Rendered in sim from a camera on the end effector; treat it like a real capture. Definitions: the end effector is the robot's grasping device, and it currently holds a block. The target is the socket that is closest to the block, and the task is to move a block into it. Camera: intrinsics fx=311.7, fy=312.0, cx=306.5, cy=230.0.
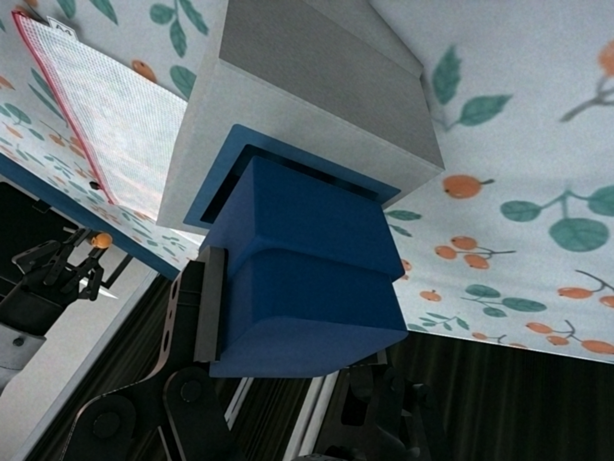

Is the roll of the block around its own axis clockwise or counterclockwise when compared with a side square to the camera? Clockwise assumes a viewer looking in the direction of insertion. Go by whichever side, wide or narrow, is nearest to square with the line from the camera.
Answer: Clockwise

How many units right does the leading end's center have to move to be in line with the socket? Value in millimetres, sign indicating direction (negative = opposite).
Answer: -1.4

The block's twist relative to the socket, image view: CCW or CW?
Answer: CW

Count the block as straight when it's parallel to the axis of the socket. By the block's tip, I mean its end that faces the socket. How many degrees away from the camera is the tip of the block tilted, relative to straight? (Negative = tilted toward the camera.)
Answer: 9.8°

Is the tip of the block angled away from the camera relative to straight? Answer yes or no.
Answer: yes

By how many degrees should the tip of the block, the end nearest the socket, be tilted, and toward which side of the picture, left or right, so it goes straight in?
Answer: 5.6° to the right

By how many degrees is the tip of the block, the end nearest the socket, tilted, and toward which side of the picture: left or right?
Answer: 5.6° to the left

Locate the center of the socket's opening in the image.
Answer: (284, 208)

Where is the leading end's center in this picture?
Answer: (287, 225)

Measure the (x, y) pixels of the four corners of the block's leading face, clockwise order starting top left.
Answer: (253, 152), (381, 202), (307, 270), (198, 247)

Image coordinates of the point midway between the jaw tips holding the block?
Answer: (291, 273)

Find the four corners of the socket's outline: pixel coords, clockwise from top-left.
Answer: (246, 142), (380, 193), (306, 246), (199, 220)

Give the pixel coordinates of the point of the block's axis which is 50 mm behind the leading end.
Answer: (299, 330)

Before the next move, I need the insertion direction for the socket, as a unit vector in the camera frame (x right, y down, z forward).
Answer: [-0.02, -0.88, 0.47]

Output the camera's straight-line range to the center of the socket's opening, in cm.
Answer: 15.0 cm

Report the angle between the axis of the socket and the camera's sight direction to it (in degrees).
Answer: 58.1 degrees

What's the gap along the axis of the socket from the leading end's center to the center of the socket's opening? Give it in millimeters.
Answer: 9.3 mm

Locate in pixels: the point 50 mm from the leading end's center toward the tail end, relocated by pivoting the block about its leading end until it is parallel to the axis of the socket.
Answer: (286, 337)

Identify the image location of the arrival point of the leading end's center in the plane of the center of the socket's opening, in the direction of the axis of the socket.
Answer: (287, 208)
